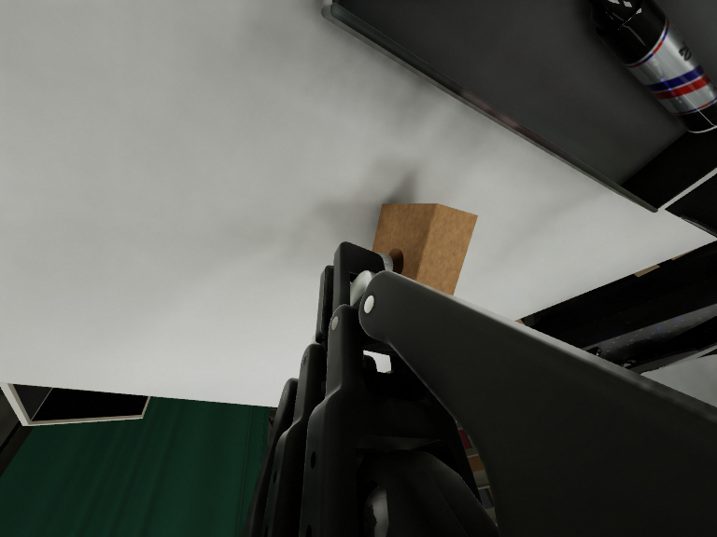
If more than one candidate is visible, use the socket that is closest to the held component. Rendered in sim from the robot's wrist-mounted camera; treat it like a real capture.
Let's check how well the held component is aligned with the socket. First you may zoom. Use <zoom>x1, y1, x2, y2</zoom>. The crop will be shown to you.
<zoom>340, 230, 440, 330</zoom>
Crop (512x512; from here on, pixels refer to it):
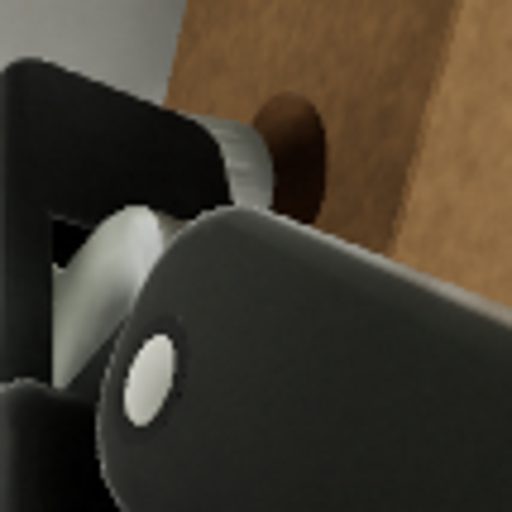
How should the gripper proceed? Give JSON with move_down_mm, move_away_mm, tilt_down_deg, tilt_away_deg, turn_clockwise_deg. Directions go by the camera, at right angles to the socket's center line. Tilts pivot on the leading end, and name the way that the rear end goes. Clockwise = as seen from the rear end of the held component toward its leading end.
{"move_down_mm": -1.8, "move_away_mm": 3.4, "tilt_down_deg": 0, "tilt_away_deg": 13, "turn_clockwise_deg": 0}
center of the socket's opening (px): (277, 178)
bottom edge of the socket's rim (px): (264, 264)
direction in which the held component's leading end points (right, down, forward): [0.82, 0.09, 0.57]
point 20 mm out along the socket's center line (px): (113, 153)
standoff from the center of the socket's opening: 7.8 mm
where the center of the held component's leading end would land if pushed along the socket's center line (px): (291, 196)
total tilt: 13°
